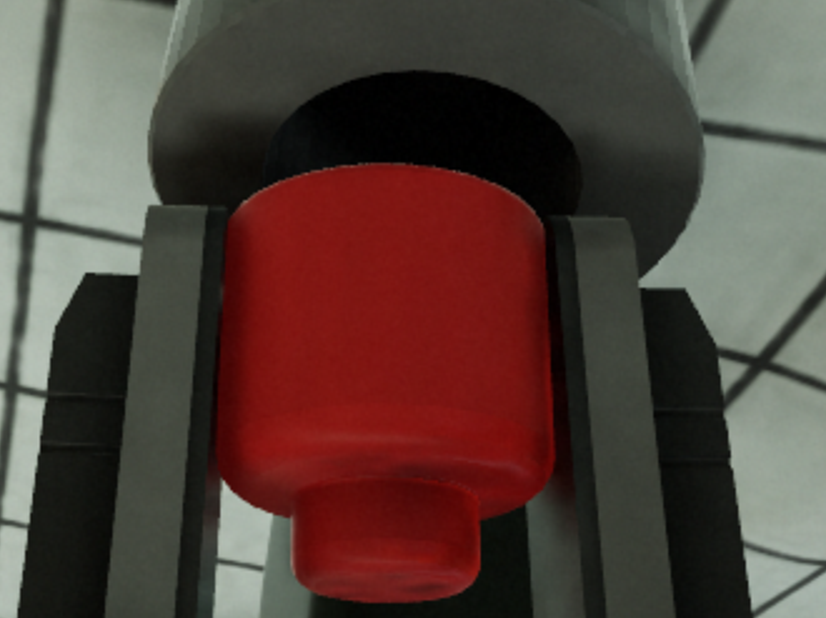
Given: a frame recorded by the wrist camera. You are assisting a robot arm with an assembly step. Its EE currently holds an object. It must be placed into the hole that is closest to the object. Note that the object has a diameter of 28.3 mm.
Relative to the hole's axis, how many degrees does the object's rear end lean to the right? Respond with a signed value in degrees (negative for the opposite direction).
3
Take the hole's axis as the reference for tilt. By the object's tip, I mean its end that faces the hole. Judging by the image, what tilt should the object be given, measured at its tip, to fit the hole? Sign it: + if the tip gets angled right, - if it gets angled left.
3°
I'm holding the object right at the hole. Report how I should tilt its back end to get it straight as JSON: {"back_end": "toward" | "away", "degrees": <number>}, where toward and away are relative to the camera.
{"back_end": "toward", "degrees": 14}
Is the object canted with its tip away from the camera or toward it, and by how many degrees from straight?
Tip toward the camera, 14°
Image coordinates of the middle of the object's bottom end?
[383, 235]
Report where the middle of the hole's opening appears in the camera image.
[421, 185]
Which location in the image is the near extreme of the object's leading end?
[387, 157]
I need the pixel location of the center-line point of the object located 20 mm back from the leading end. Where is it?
[383, 455]
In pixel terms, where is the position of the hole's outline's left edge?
[262, 177]
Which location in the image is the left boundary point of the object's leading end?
[224, 234]
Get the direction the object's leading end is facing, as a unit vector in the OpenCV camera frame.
[0.02, -0.87, 0.50]
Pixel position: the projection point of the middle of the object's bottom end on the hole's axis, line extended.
[419, 241]
